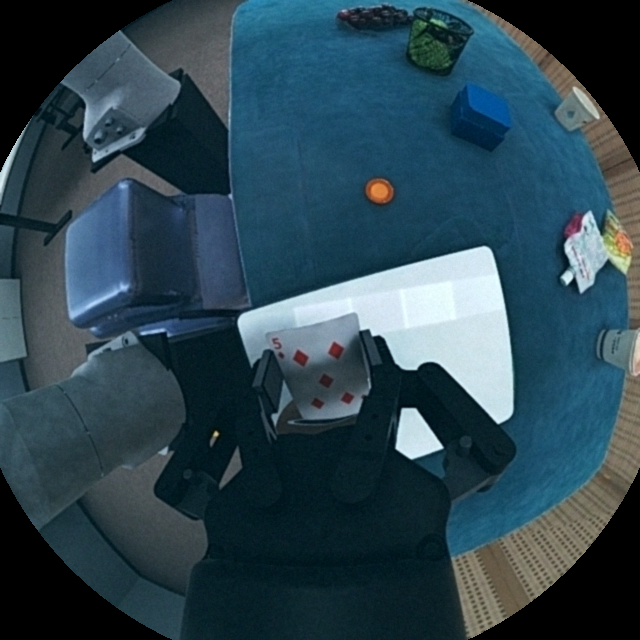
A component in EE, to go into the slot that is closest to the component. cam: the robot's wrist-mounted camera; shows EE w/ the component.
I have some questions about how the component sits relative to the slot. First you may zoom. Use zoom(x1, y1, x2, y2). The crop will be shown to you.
zoom(250, 290, 420, 460)
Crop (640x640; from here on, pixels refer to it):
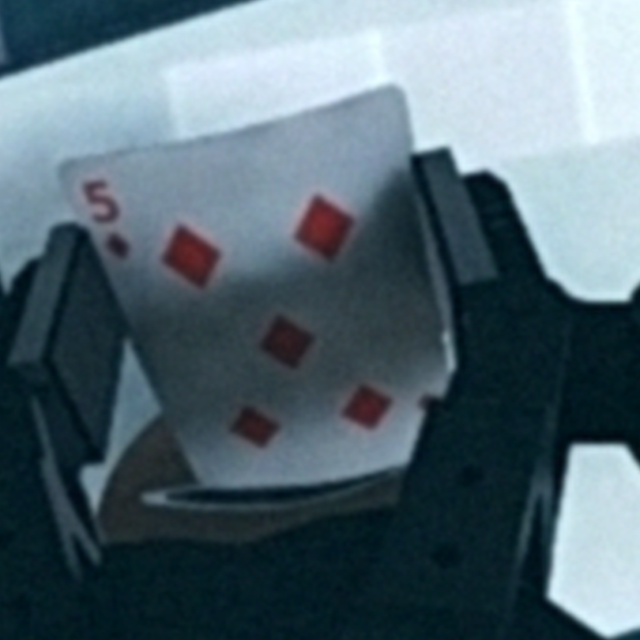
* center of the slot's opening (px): (293, 489)
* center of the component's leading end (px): (330, 476)
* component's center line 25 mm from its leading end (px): (306, 400)
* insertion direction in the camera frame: [0.23, 0.87, 0.43]
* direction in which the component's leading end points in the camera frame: [0.22, 0.84, 0.49]
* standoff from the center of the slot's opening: 7.6 mm
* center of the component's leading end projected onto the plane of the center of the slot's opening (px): (336, 497)

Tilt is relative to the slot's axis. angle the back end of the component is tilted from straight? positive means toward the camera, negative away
+4°

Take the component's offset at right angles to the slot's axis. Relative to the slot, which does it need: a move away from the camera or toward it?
away

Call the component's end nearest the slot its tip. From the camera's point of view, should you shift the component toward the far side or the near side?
The far side
